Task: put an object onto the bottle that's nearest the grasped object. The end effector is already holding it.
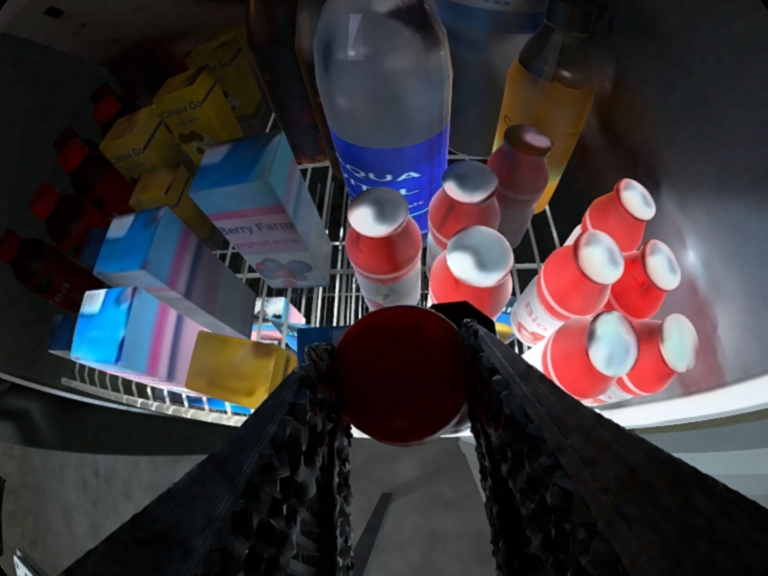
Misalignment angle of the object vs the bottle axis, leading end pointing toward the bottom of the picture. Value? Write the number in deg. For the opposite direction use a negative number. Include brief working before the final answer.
Leading end at x=405, y=383
10 mm back along its center line: x=402, y=375
If it were straight, that would be at x=404, y=377
The difference has a component of 2.4 px toward the top of the picture
At about 4.61 px/mm, that's 2.4 / 4.61 = 0.5 mm
Its upper end leans asin(0.5 / 10) = 3° that way, so its leading end points toward the bottom of the picture
Answer: +3
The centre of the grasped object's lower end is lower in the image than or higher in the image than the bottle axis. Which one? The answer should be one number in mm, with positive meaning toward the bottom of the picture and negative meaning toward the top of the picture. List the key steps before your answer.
Leading end at x=405, y=383, bottle at x=454, y=342
Gap along the axis ≈ 3.7 mm
Pushed straight on, it lands at x=405, y=385
Its miss has a component of 41.4 px toward the bottom of the picture
Scale that way ≈ 3.81 px/mm
Offset = 41.4 / 3.81 = 10.9 mm
Answer: +10.9
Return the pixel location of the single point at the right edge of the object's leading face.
x=469, y=380
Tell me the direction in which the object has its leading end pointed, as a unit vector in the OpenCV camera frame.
[0.13, 0.45, 0.89]
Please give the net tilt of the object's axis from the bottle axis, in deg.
4 degrees
